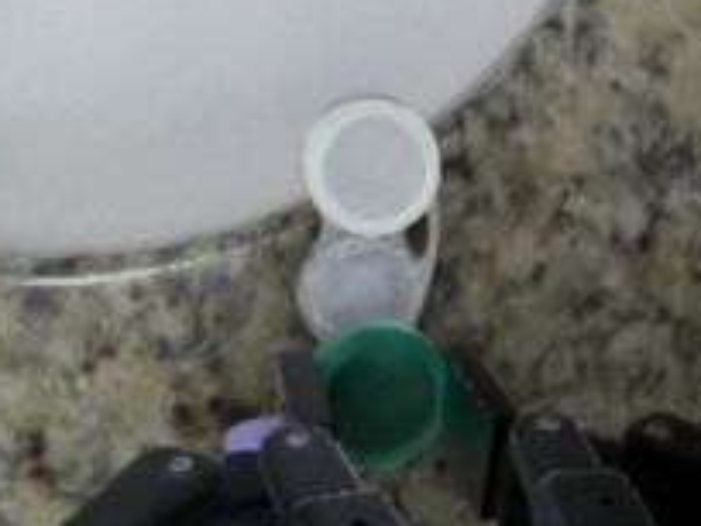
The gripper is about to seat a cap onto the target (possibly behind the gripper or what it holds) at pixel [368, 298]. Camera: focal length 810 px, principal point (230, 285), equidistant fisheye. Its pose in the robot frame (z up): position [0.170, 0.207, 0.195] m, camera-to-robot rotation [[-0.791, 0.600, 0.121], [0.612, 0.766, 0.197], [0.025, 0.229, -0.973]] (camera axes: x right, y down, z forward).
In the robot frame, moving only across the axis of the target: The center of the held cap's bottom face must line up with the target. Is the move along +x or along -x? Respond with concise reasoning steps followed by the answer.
Move right ≈ 2.2 mm, along [-0.79, 0.61, 0.00]
Move down in the image ≈ -14.0 mm, along [0.61, 0.79, 0.00]
x: 2.2 × -0.79 + -14.0 × 0.61 = -10.3 mm
Answer: -x
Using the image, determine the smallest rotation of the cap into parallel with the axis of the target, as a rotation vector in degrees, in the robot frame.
[0, 0, 0]
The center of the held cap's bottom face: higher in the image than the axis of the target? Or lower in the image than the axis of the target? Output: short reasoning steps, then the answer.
Leading end at (372, 386), target at (368, 298)
Gap along the axis ≈ 20.4 mm
Pushed straight on, it lands at (356, 356)
Its miss has a component of 57.4 px down in the image
Scale that way ≈ 4.09 px/mm
Offset = 57.4 / 4.09 = 14.0 mm
Answer: Lower
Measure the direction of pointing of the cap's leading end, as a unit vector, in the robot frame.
[0.00, 0.00, -1.00]
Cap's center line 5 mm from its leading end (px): (377, 394)
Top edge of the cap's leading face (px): (376, 316)
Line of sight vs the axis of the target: 18°
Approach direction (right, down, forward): [-0.03, -0.23, 0.97]
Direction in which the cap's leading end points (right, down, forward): [-0.02, -0.23, 0.97]
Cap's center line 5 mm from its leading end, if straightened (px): (377, 394)
